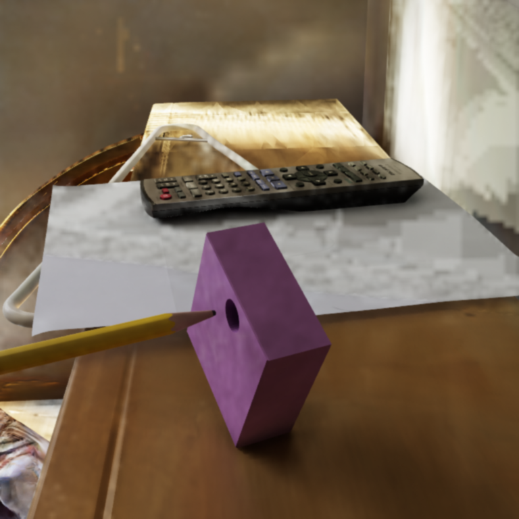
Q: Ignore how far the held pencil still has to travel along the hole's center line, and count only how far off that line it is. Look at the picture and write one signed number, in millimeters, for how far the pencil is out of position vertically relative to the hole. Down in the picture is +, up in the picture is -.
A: -2.4 mm
